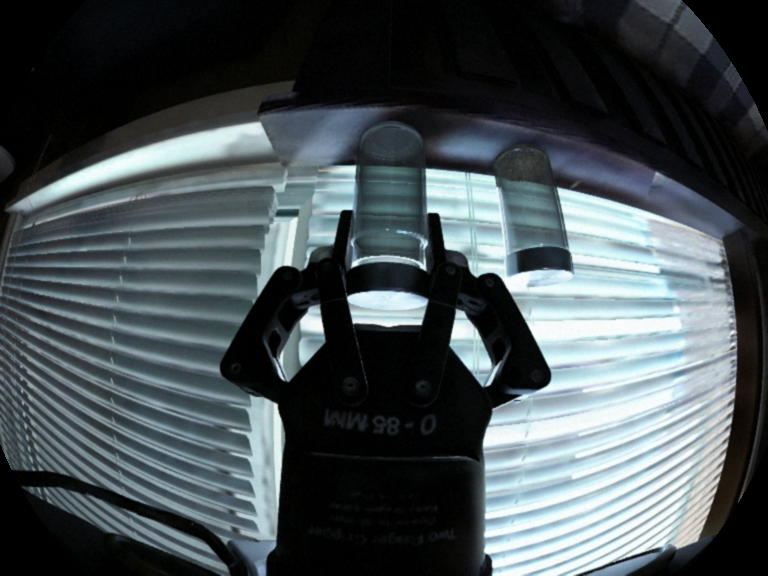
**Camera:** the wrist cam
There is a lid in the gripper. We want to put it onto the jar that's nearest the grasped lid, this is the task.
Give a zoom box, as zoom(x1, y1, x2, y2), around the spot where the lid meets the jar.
zoom(320, 200, 460, 340)
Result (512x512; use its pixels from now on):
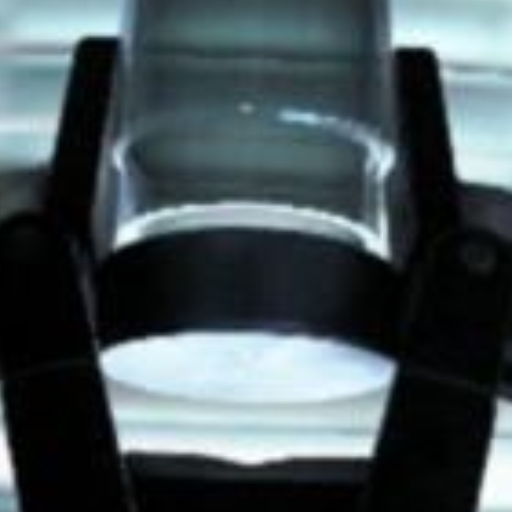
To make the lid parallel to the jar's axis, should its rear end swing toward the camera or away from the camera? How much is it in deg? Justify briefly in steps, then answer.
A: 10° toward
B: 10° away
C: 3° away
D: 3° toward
If it were straight, the lid would be seen about 75° from end-on
It's seen about 72° from end-on
Its rear end leans 75 - 72 = 3° toward the camera, so its leading end points away from the camera
Answer: C
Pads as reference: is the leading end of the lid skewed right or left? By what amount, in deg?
0°
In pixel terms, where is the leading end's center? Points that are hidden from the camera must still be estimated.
(249, 281)
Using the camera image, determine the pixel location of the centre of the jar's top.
(248, 245)
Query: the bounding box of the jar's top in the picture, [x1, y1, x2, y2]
[118, 202, 380, 279]
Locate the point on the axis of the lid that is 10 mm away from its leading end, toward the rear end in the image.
(247, 347)
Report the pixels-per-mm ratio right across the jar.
6.8
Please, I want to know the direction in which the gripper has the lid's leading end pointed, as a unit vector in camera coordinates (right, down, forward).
[0.04, -0.96, 0.27]
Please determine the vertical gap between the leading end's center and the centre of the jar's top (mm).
5.1
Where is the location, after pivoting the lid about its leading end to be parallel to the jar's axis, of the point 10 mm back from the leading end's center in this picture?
(247, 348)
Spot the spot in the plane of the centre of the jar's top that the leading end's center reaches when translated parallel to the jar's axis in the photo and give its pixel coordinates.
(250, 247)
